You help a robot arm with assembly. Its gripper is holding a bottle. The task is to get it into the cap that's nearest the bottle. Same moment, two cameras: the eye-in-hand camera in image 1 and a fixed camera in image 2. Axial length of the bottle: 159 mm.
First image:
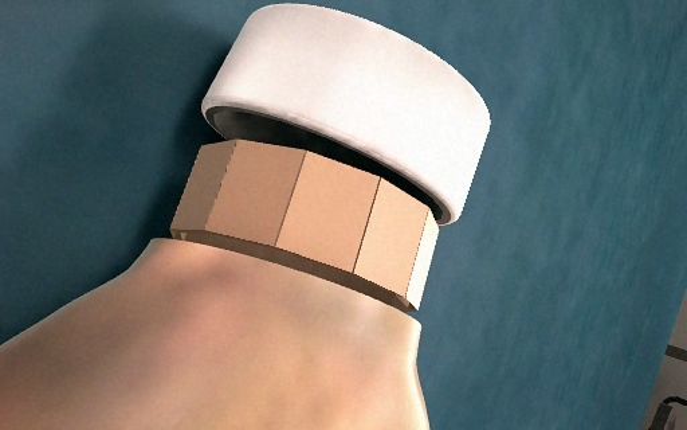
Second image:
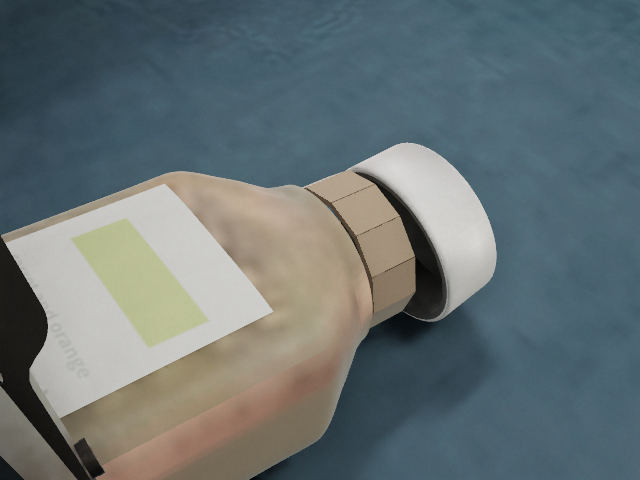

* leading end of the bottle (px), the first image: (317, 196)
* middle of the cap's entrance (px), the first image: (327, 171)
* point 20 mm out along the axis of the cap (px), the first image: (274, 294)
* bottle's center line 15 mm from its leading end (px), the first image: (286, 296)
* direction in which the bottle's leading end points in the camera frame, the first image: [0.28, -0.93, 0.25]
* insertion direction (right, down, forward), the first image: [0.39, -0.91, 0.14]
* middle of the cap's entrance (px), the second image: (388, 247)
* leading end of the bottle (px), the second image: (365, 242)
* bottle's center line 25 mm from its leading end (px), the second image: (275, 284)
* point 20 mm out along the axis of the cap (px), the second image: (320, 290)
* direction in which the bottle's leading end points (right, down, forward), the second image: [0.81, -0.36, 0.46]
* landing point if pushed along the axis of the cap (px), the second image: (380, 233)
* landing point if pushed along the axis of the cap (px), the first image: (330, 167)

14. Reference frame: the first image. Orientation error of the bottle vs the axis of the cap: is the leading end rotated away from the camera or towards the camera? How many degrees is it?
6.6° away

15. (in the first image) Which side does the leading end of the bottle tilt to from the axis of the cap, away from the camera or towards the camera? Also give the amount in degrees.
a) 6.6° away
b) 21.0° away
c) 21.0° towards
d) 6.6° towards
a

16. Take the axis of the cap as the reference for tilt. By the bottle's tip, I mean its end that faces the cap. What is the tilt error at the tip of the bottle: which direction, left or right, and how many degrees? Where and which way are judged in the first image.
Left, 5.6°

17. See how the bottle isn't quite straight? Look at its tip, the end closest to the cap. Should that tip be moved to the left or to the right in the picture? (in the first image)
Right

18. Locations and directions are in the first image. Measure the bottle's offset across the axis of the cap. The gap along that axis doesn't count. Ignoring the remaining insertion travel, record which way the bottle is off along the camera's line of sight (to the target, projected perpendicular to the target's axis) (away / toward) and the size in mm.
Toward, 3.9 mm

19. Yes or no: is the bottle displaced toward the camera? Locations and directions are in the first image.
Yes
